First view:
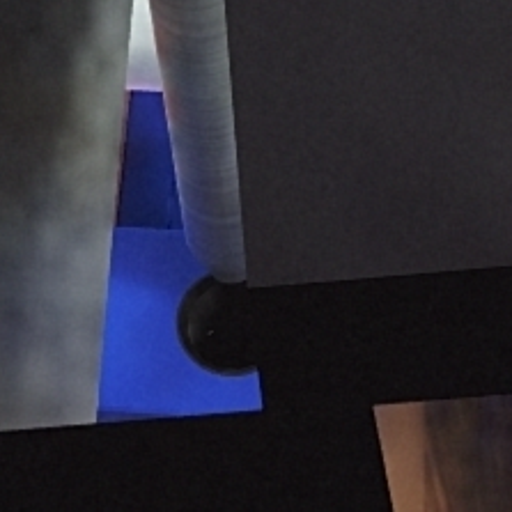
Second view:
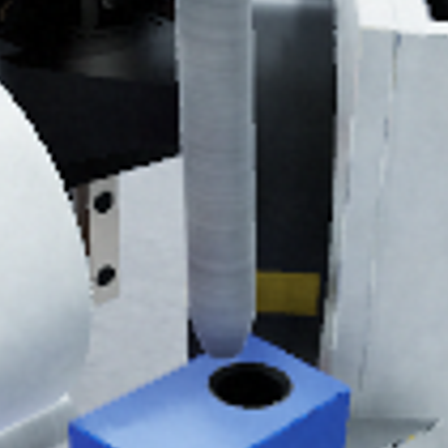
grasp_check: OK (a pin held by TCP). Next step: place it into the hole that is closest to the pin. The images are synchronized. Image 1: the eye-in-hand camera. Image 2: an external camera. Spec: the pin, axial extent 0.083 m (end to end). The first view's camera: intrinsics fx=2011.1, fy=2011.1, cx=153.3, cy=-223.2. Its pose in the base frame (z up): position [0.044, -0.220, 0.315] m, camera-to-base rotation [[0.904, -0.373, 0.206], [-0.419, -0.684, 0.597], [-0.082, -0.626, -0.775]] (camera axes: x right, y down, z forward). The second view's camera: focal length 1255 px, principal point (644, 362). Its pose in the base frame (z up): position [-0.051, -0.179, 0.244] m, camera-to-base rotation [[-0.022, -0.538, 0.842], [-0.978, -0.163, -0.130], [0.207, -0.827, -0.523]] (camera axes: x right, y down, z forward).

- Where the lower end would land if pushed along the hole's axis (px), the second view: (222, 371)

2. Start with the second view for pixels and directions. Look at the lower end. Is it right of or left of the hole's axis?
Left

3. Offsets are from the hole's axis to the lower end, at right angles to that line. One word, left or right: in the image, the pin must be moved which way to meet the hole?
right
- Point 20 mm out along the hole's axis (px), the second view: (259, 228)
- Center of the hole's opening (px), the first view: (233, 321)
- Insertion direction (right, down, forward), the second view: [-0.21, 0.83, 0.52]
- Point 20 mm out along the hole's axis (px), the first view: (219, 209)
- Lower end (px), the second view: (223, 351)
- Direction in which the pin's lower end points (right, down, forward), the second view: [-0.15, 0.84, 0.52]
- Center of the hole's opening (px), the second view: (250, 385)

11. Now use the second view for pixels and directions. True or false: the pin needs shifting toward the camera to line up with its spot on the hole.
True

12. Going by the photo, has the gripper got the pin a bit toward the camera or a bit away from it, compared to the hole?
A bit away from the camera, 2.5 mm.
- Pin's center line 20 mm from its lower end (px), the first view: (215, 130)
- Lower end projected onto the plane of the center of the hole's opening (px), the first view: (233, 275)
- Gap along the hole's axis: 2.7 mm

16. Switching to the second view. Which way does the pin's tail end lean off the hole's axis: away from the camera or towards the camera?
Away

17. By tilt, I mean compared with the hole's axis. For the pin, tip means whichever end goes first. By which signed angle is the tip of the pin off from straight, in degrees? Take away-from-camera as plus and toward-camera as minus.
-2°

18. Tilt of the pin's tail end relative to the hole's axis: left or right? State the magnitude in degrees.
3° left

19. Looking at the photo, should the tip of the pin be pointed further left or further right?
It should be pointed further left.
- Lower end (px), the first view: (232, 261)

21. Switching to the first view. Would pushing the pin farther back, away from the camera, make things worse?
Yes
